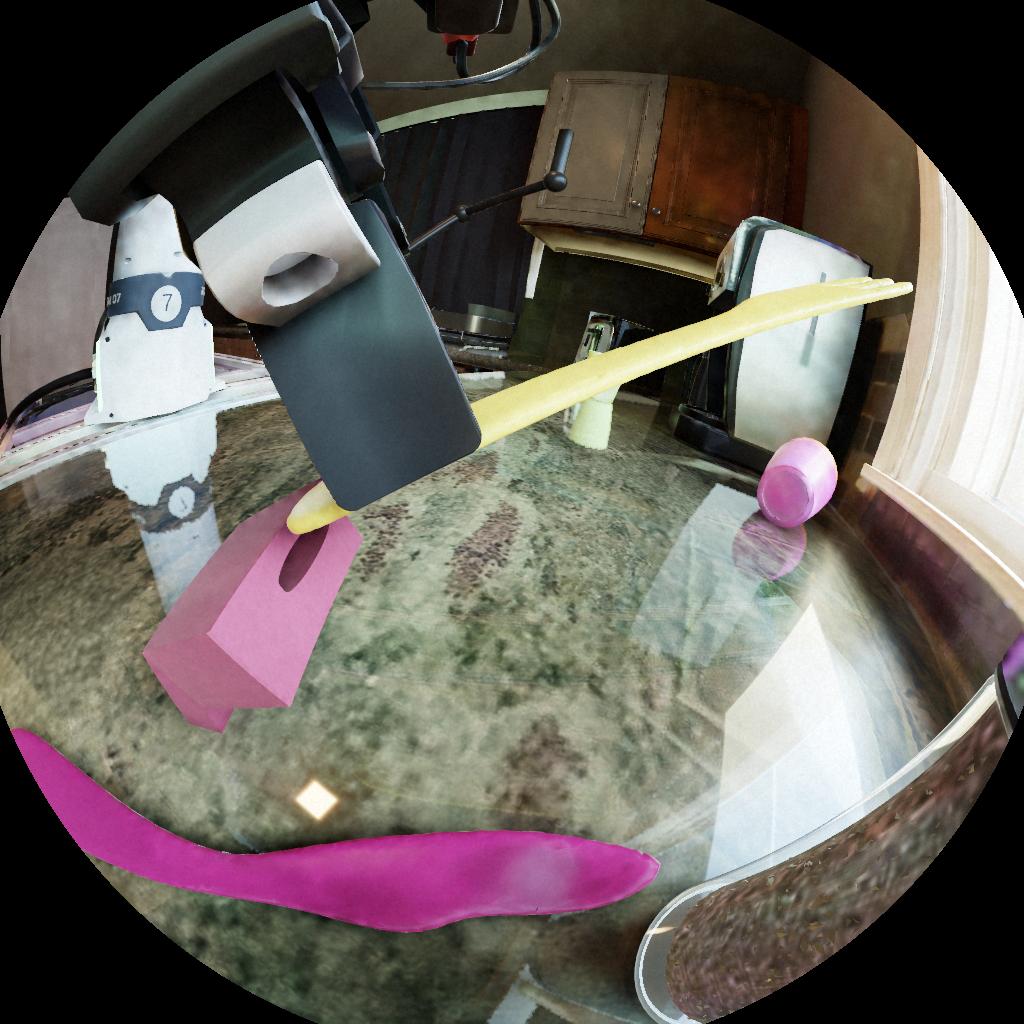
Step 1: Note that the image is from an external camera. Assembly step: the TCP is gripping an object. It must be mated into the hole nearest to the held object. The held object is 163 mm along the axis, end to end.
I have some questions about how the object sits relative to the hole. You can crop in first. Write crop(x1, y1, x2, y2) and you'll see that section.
crop(130, 140, 690, 700)
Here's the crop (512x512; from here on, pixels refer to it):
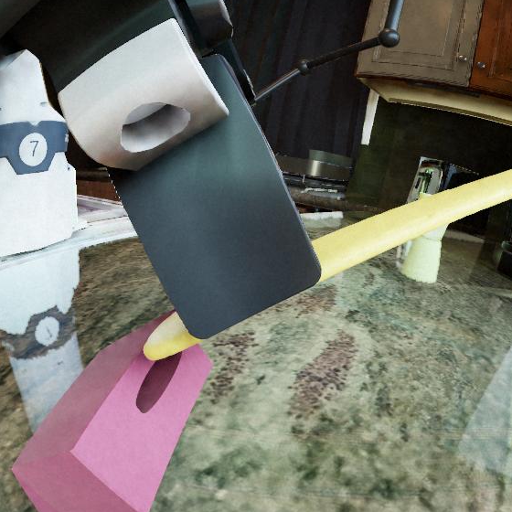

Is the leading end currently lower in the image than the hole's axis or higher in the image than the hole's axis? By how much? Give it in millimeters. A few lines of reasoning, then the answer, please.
Leading end at (149, 344), hole at (160, 374)
Gap along the axis ≈ 2.6 mm
Pushed straight in, it lands at (141, 348)
Its miss has a component of 32.0 px toward the top of the picture
Scale that way ≈ 4.48 px/mm
Offset = 32.0 / 4.48 = 7.1 mm
Answer: higher, 7.1 mm

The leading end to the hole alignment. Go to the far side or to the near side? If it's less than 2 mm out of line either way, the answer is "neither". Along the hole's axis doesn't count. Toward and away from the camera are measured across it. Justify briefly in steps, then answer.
Leading end at (149, 344), hole at (160, 374)
Gap along the axis ≈ 2.6 mm
Pushed straight in, it lands at (141, 348)
Its miss has a component of 7.2 px to the near side
Scale that way ≈ 2.9 px/mm
Offset = 7.2 / 2.9 = 2.5 mm
Answer: far side

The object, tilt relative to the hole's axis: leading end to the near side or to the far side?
near side

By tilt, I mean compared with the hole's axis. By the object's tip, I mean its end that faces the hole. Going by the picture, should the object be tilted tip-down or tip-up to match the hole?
tip-up

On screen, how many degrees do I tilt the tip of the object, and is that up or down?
3°, up
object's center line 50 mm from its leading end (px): (363, 236)
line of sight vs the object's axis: 55 deg
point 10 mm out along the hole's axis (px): (192, 361)
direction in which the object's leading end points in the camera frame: [-0.91, 0.40, 0.08]
